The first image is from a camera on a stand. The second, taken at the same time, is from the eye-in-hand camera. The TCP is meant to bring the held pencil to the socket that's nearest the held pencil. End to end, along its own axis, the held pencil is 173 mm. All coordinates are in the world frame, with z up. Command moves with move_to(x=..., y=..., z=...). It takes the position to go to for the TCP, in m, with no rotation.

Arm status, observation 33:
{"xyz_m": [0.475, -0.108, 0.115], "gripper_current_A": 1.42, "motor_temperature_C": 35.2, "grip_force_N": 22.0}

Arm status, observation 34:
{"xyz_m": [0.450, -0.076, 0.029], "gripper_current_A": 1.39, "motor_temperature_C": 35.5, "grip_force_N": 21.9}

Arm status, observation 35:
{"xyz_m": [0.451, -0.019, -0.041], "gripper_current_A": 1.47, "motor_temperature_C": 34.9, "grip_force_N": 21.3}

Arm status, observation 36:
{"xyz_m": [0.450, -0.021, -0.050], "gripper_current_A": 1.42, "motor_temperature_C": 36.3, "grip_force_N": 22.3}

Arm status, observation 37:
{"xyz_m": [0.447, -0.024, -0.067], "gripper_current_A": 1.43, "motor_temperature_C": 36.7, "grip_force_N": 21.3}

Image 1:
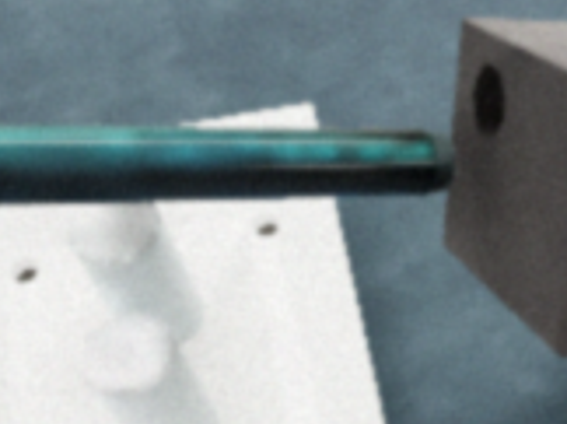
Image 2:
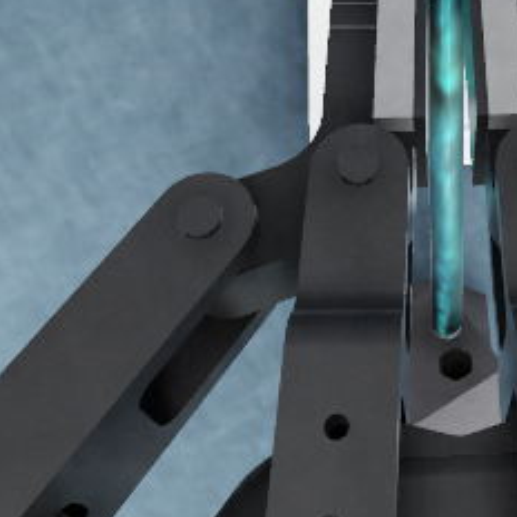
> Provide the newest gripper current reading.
1.43 A
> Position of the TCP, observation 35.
[0.451, -0.019, -0.041]
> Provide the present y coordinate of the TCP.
-0.024
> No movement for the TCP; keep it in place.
move_to(x=0.447, y=-0.024, z=-0.067)
